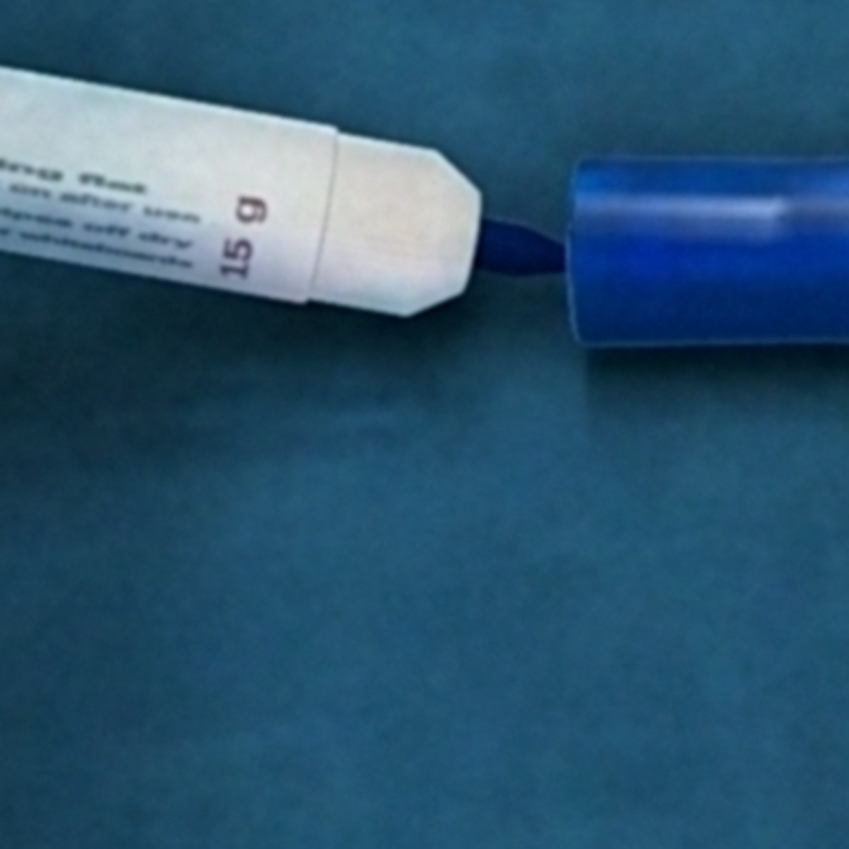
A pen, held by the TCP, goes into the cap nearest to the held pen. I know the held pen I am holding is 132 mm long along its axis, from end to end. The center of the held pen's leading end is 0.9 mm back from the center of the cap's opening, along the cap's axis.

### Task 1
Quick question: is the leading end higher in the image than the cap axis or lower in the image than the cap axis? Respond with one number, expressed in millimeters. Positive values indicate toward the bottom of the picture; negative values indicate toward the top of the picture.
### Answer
0.7
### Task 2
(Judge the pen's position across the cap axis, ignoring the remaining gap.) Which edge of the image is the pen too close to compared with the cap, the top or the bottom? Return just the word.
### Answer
bottom
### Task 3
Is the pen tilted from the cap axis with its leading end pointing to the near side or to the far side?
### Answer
far side
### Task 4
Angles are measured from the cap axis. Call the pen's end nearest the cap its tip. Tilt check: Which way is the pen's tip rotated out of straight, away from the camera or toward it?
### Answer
The tip is rotated 16° away from the camera.
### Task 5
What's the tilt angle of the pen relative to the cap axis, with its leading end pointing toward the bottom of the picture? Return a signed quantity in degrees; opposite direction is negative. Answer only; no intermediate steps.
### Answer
10
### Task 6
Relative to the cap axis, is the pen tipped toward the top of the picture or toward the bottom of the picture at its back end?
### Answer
up
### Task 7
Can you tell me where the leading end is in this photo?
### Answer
(569, 259)
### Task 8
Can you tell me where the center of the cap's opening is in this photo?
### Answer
(580, 251)
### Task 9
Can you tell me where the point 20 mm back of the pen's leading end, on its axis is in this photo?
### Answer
(322, 215)
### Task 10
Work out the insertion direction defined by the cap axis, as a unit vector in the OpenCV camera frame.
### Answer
[0.98, -0.01, -0.18]
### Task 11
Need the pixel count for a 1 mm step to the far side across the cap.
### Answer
1.8
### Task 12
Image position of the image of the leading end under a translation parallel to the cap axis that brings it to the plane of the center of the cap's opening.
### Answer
(580, 259)
